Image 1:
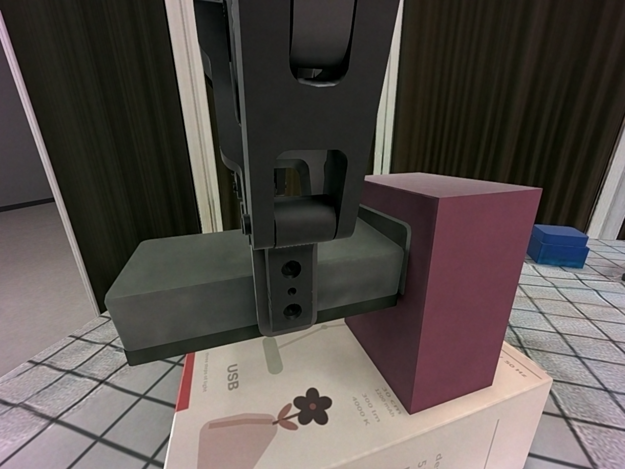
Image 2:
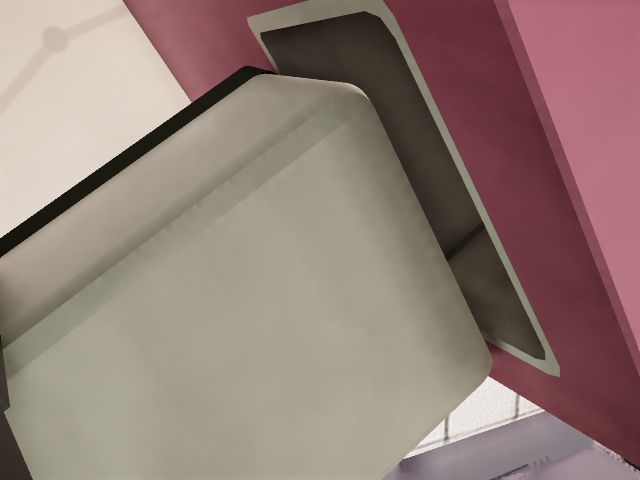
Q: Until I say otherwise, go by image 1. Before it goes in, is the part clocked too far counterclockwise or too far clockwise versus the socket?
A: clockwise

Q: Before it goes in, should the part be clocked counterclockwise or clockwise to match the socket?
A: counterclockwise

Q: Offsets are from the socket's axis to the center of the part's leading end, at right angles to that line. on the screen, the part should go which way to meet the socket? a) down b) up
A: b

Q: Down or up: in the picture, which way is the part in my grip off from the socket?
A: down

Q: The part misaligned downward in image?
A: Yes

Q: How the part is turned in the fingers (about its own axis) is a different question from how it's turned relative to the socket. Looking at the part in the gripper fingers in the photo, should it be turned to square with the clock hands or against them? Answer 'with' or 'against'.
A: against

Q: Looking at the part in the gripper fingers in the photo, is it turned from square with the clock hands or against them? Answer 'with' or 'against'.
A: with
